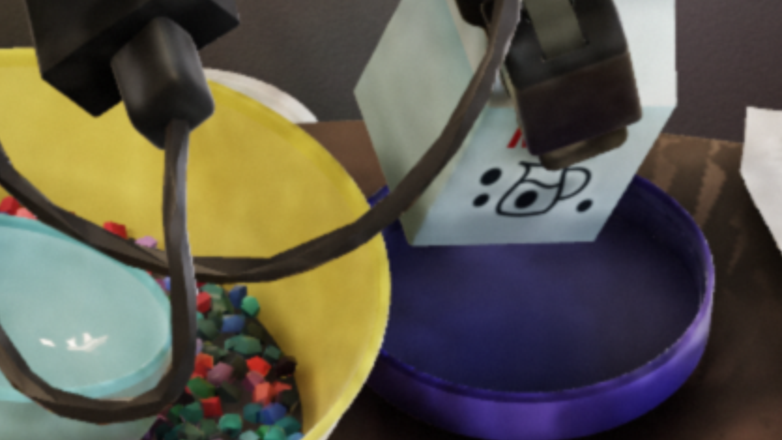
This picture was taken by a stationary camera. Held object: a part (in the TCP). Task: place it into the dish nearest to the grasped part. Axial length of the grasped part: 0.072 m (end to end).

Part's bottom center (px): [472, 167]
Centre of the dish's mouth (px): [522, 267]

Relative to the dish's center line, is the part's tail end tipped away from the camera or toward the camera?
Toward
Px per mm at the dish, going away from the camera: 2.7
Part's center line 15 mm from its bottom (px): [493, 129]

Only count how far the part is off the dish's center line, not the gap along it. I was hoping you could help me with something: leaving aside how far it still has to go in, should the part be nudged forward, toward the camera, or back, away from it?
forward

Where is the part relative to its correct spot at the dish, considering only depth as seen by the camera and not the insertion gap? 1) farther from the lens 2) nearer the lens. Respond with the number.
1
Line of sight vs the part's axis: 44 degrees
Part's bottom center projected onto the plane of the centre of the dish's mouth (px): [472, 211]

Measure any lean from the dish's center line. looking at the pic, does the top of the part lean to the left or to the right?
right
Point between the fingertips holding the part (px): [554, 71]
